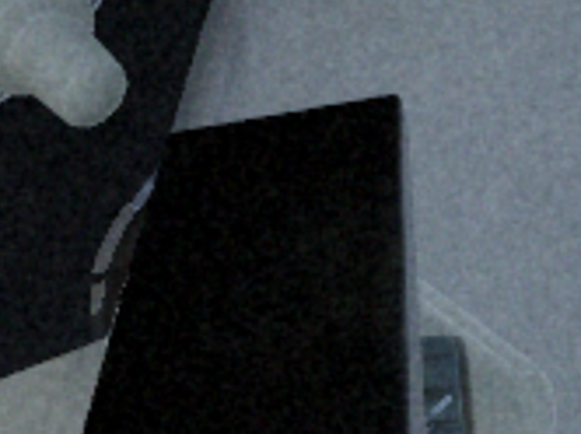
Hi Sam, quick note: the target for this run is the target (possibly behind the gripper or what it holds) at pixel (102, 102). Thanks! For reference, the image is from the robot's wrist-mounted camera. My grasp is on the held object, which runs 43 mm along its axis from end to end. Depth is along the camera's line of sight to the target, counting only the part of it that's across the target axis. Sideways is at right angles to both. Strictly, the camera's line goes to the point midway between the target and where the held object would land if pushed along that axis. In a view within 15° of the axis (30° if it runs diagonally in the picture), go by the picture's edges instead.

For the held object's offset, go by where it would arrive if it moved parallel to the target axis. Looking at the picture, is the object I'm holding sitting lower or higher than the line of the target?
lower
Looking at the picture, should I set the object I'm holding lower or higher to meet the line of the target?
higher
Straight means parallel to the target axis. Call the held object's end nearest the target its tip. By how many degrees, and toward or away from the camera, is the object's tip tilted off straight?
15.5 degrees, away from the camera.
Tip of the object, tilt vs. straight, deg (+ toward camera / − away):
-15.5°
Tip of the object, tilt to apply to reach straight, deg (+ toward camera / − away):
15.5°
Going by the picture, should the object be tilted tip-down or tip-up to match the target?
tip-up
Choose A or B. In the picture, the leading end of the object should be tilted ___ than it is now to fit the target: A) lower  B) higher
B
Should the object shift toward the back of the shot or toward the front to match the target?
Toward the front
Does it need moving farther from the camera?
No.
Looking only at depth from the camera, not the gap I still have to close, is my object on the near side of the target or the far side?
It's on the far side.
